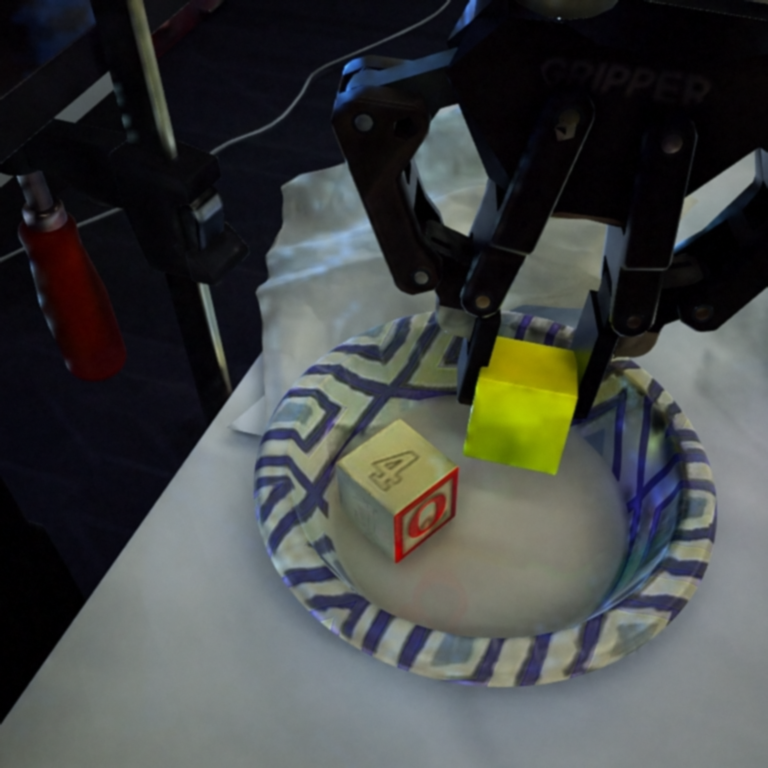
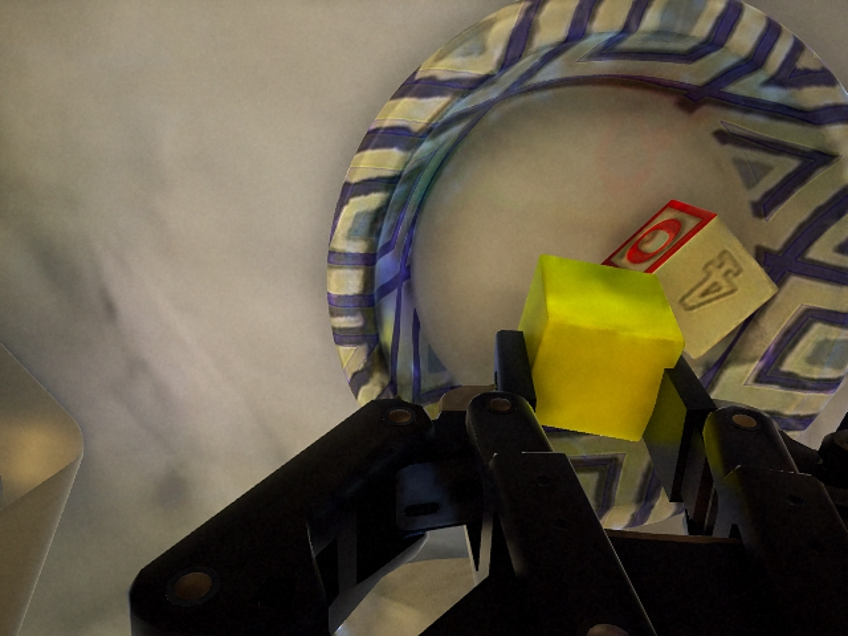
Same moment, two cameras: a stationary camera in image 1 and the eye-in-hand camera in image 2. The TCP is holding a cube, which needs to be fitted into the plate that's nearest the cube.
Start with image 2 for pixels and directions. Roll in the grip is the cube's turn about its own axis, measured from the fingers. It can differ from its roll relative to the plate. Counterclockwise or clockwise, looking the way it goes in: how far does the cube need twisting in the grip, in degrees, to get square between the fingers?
counterclockwise, 8.5 degrees
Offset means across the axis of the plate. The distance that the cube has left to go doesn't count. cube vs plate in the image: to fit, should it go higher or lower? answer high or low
high
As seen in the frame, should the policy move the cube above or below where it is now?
Above
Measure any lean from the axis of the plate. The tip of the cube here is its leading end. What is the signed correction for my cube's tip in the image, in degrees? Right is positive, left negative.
-7.2°
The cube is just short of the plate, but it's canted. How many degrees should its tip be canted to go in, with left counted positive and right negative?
+7.2°
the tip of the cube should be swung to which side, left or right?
left
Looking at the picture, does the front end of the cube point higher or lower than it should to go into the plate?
higher
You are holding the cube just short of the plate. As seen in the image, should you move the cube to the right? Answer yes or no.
Yes
